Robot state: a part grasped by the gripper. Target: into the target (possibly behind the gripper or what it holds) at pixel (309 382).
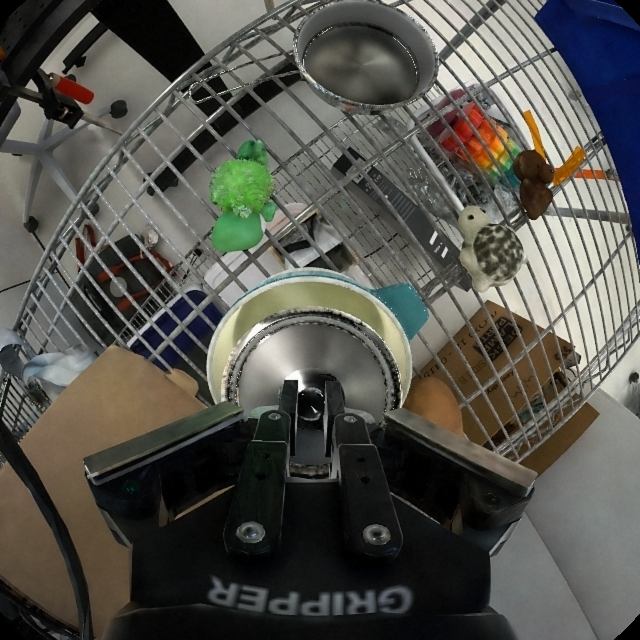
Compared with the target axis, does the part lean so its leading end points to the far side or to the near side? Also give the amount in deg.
19 degrees to the far side
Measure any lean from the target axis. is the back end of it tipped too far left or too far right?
left
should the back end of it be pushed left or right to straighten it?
right
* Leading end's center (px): (311, 398)
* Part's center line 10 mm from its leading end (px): (311, 403)
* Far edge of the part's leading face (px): (313, 468)
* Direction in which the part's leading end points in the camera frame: [-0.01, 0.00, 1.00]
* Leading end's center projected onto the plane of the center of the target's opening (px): (310, 383)
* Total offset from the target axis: 0.7 mm
